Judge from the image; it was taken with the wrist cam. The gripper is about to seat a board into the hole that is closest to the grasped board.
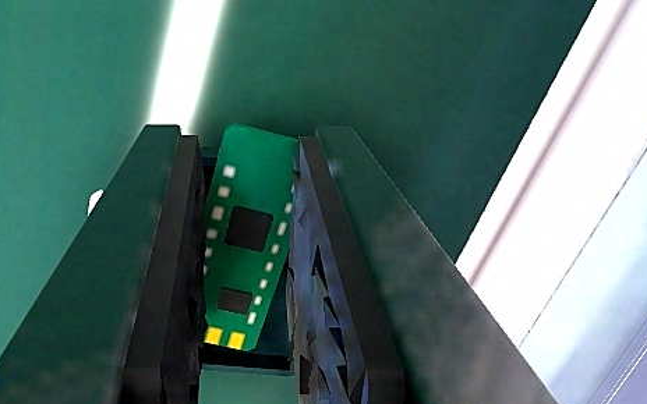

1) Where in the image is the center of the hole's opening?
(248, 275)

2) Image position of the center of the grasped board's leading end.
(241, 244)

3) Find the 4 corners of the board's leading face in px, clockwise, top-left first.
(227, 120), (322, 145), (253, 347), (171, 329)

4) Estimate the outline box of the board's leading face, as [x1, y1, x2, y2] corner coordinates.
[171, 120, 322, 347]

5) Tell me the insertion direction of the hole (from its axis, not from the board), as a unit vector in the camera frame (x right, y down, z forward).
[0.12, -0.49, 0.86]

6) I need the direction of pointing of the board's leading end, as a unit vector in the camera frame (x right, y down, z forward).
[-0.01, -0.50, 0.86]

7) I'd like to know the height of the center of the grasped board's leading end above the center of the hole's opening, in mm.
6.5

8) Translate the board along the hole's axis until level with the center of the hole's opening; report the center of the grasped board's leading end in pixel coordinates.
(247, 222)

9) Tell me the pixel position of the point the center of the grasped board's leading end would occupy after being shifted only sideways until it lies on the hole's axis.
(242, 301)

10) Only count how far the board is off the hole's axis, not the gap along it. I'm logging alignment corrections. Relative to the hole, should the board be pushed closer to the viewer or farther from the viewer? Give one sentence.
It should be pushed farther from the viewer.

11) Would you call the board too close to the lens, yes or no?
Yes

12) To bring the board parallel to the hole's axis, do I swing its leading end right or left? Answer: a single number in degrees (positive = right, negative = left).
7

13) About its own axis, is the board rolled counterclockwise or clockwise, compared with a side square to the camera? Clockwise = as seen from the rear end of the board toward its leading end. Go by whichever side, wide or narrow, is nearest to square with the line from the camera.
Clockwise
